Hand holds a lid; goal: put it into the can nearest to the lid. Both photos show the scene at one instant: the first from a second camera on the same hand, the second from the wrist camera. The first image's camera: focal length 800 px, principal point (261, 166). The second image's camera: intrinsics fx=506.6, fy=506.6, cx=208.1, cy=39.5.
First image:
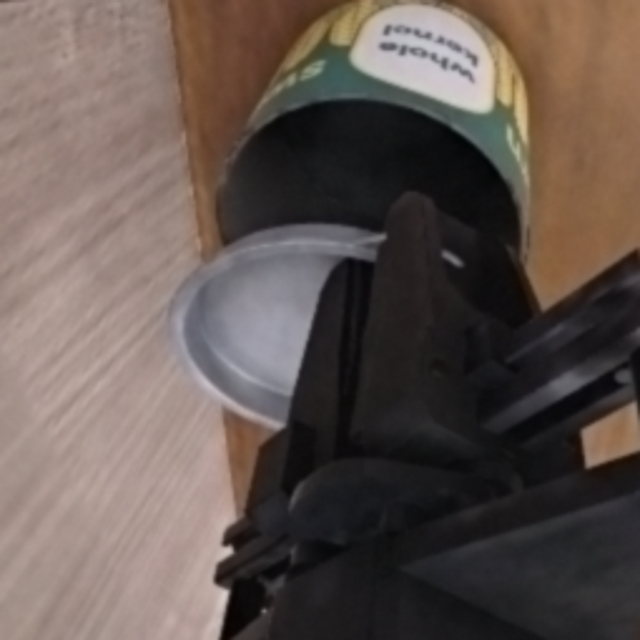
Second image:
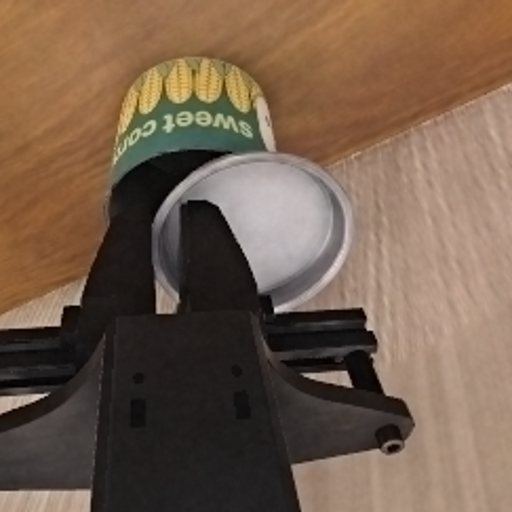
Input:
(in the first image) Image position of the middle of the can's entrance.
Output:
(364, 232)
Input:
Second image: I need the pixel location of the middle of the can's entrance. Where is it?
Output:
(196, 213)
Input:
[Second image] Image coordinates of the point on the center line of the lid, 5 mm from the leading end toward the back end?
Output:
(251, 235)
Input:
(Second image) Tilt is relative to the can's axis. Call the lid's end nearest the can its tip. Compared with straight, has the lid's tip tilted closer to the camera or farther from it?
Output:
Farther from the camera.
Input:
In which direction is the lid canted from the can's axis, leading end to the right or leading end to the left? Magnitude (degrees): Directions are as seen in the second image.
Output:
5.9° left
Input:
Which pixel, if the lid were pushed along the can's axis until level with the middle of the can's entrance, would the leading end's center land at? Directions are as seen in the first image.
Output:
(339, 293)
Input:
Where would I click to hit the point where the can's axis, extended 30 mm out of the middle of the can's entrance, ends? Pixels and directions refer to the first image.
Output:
(336, 332)
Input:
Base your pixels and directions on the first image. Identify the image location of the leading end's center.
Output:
(330, 321)
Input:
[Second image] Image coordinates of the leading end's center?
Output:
(248, 225)
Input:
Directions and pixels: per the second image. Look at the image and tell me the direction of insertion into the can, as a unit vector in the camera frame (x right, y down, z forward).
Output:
[-0.03, -0.50, 0.86]
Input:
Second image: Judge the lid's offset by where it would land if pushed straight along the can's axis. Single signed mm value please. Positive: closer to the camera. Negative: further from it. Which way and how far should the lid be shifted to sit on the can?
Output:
-3.4
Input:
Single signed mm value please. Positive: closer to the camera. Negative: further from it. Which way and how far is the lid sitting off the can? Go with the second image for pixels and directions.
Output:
3.4
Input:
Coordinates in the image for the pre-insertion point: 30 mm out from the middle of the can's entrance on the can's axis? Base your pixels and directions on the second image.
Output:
(197, 292)
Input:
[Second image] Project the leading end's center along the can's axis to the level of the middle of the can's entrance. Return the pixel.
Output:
(246, 203)
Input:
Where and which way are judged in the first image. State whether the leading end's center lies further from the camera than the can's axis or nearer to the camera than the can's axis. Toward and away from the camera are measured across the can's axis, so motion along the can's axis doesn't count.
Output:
Further
